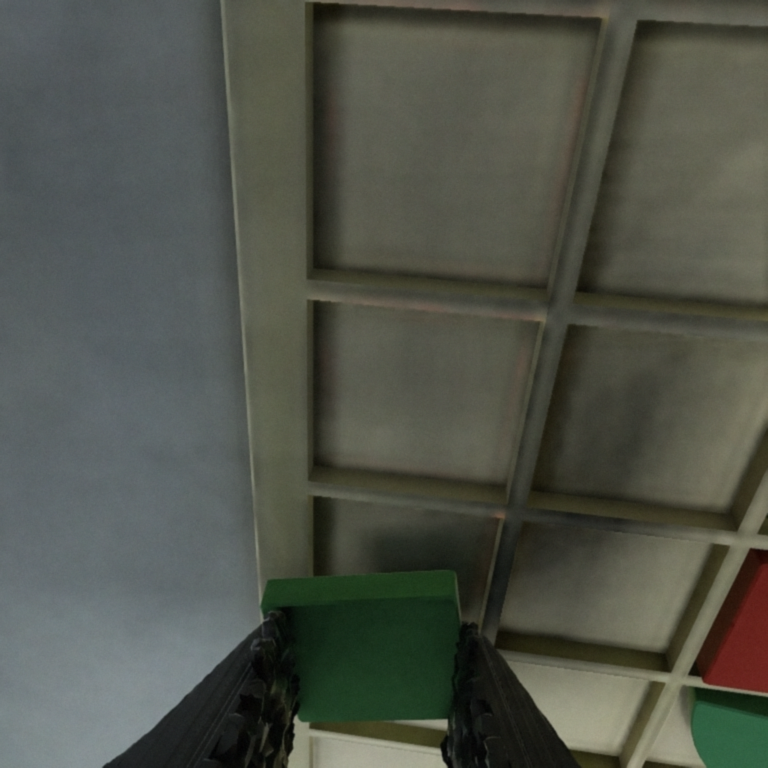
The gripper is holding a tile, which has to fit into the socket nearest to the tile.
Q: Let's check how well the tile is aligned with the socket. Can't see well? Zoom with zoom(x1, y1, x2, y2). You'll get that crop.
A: zoom(260, 398, 630, 768)
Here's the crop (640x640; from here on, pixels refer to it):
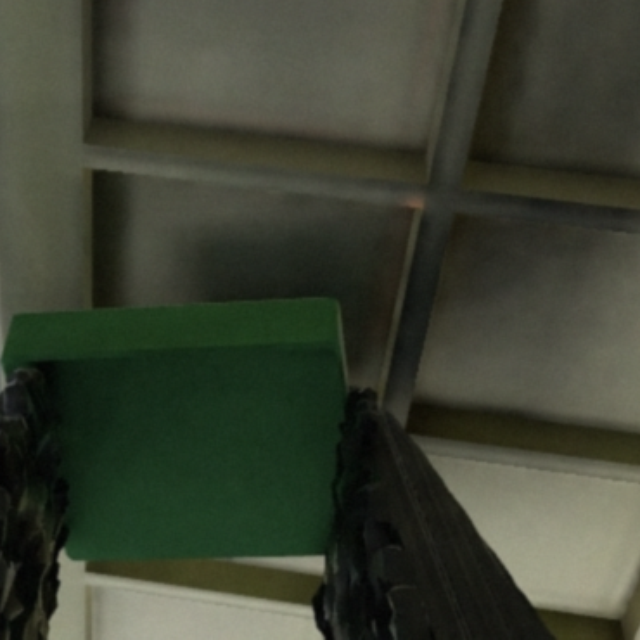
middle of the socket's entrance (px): (238, 306)
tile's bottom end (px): (196, 413)
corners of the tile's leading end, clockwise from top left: (10, 311), (338, 294), (363, 505), (76, 512)
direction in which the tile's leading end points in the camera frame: [0.07, -0.51, 0.86]
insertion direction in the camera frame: [0.13, -0.51, 0.85]
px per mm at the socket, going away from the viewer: 8.1
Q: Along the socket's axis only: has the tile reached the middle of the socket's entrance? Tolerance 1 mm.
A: no
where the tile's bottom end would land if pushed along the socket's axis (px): (207, 346)
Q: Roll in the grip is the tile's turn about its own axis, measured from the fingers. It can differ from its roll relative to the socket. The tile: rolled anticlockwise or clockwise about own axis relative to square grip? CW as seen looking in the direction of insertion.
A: anticlockwise
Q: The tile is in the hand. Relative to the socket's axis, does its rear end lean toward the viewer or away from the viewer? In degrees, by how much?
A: 1° toward
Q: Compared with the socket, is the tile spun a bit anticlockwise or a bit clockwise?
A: anticlockwise
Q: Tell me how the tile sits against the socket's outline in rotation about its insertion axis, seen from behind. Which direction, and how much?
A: Counterclockwise, 11 degrees
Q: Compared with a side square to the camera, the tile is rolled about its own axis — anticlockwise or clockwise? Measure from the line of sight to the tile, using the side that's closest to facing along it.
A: anticlockwise
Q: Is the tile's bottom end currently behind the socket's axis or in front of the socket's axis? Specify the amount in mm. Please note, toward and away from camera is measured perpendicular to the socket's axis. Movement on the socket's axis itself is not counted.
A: 5.6 mm behind
